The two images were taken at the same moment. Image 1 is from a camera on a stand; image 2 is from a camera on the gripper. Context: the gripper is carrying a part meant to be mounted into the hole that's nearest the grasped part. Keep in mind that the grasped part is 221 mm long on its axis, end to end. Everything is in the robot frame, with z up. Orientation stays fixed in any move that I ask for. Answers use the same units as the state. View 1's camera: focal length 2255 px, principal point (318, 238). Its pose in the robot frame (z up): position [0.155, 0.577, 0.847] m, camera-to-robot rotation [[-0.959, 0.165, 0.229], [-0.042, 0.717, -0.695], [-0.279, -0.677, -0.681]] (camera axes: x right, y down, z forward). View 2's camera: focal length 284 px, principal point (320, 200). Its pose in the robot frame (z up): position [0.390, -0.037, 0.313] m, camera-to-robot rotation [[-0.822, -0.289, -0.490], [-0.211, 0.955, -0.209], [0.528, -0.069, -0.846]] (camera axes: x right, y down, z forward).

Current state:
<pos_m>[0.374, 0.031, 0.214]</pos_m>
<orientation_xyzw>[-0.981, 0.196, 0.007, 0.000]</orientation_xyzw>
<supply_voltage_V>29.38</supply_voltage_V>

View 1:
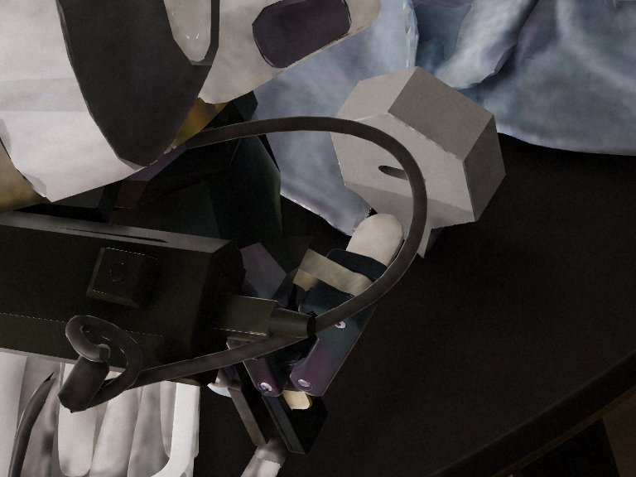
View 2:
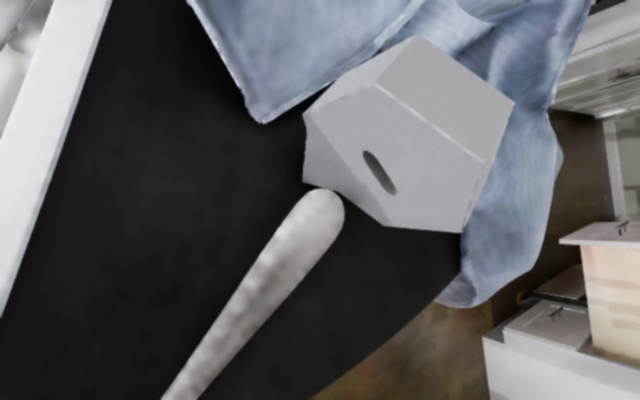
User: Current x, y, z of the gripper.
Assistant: [0.374, 0.031, 0.214]
